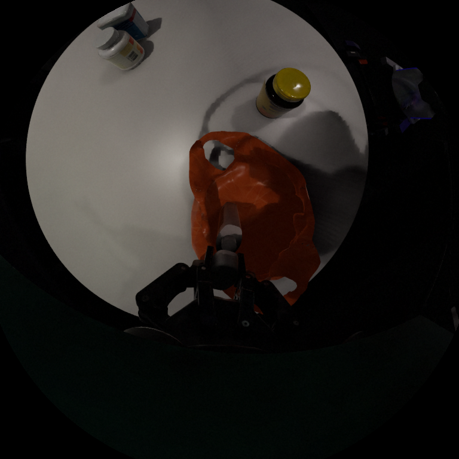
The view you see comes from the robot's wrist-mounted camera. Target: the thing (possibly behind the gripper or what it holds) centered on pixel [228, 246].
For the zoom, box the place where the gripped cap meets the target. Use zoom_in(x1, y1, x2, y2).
zoom_in(150, 200, 250, 300)
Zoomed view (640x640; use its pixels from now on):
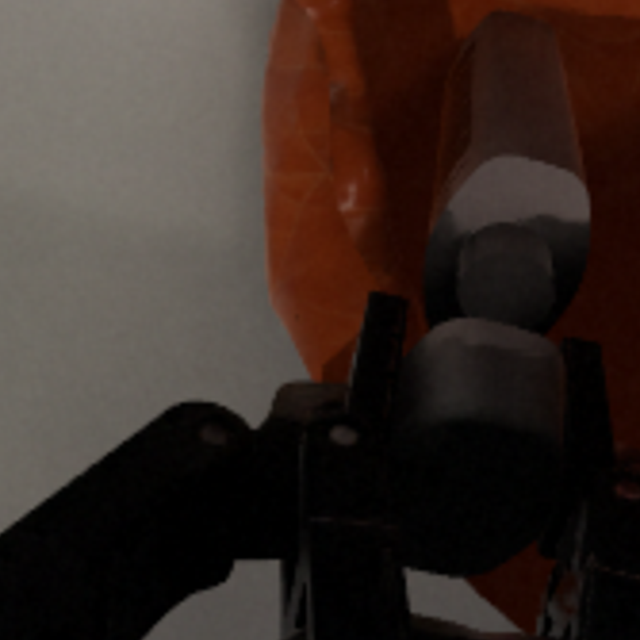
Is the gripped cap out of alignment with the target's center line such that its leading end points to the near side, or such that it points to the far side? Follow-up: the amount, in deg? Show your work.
If it were straight, the gripped cap would be seen about 38° from end-on
It's seen about 50° from end-on
Its tail end leans 50 - 38 = 12° to the far side, so its leading end points to the near side
=> 12 degrees to the near side
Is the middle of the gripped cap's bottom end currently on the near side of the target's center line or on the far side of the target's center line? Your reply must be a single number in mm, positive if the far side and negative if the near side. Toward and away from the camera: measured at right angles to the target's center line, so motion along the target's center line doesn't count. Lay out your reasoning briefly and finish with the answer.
Leading end at (469, 410), target at (506, 294)
Gap along the axis ≈ 21.0 mm
Pushed straight on, it lands at (471, 342)
Its miss has a component of 48.3 px to the far side
Scale that way ≈ 4.47 px/mm
Offset = 48.3 / 4.47 = 10.8 mm
=> 10.8
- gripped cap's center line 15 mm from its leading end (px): (463, 478)
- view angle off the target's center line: 32 degrees
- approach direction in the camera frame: [-0.01, -0.44, 0.90]
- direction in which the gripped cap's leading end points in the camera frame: [0.05, -0.62, 0.79]
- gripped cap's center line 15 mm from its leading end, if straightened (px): (468, 465)
